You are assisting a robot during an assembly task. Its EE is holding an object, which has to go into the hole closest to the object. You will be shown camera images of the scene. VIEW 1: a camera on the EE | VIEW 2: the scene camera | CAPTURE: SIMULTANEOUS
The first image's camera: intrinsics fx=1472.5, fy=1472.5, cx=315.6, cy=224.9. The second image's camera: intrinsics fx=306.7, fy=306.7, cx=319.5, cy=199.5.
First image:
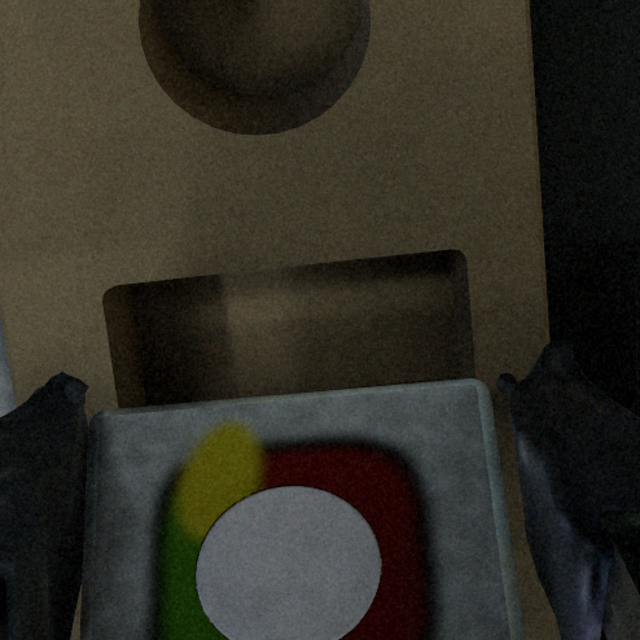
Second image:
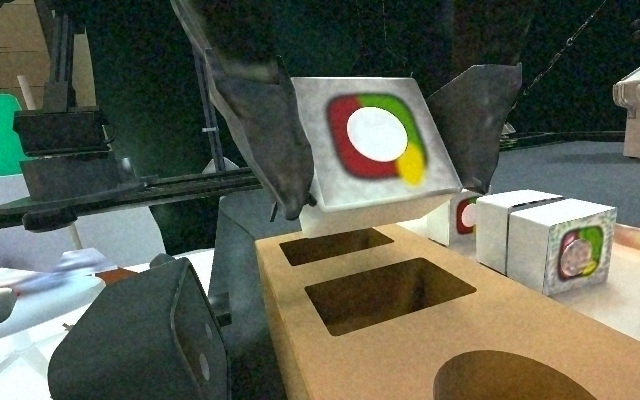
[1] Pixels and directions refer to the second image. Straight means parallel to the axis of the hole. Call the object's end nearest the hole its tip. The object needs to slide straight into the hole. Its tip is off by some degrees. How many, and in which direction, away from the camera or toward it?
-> 31 degrees, toward the camera.
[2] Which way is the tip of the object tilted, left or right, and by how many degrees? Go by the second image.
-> Right, 14 degrees
